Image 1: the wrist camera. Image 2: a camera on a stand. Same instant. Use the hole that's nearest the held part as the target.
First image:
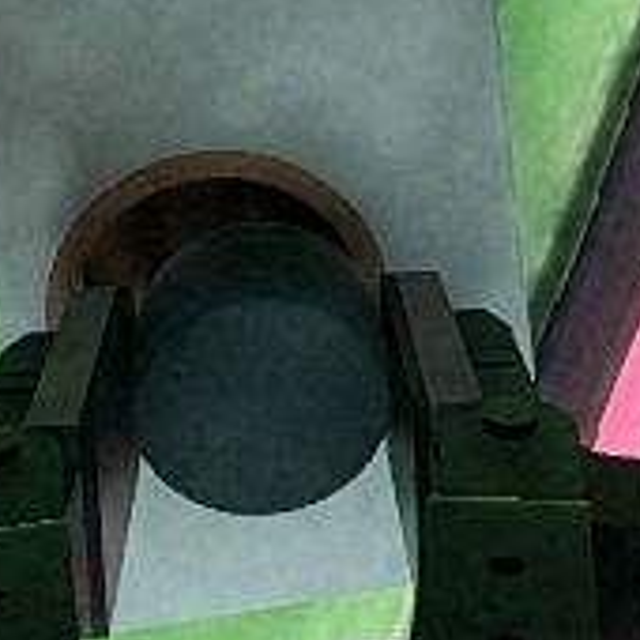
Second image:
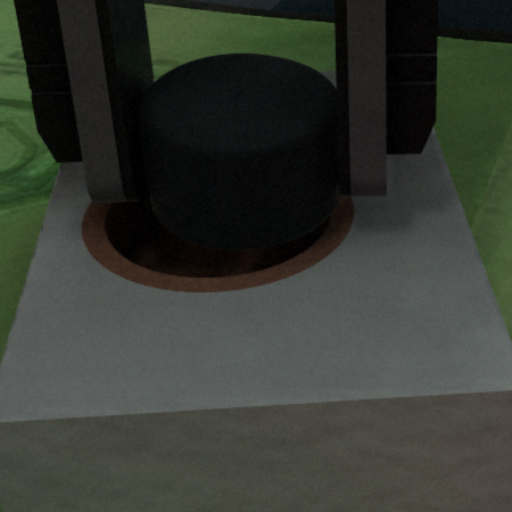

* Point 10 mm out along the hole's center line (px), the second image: [214, 156]
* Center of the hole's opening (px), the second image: [218, 212]
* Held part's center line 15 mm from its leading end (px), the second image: [240, 110]
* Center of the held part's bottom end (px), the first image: [258, 325]
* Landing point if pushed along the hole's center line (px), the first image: [257, 312]
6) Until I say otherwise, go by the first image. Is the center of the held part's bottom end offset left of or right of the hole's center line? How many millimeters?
Right, 4.7 mm
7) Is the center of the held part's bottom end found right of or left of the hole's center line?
Right
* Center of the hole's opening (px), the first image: [219, 310]
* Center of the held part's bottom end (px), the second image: [247, 194]
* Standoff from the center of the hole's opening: 3.5 mm
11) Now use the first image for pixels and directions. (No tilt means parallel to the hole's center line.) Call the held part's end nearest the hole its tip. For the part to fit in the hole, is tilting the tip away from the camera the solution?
Yes
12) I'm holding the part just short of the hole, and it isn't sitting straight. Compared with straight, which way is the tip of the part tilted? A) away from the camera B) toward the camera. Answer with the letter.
B
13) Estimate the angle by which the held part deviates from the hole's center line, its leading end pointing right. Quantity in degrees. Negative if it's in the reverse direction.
0
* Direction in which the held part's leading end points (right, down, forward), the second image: [0.03, 0.83, 0.55]
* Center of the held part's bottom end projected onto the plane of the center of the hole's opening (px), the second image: [248, 214]
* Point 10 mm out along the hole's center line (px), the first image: [219, 350]
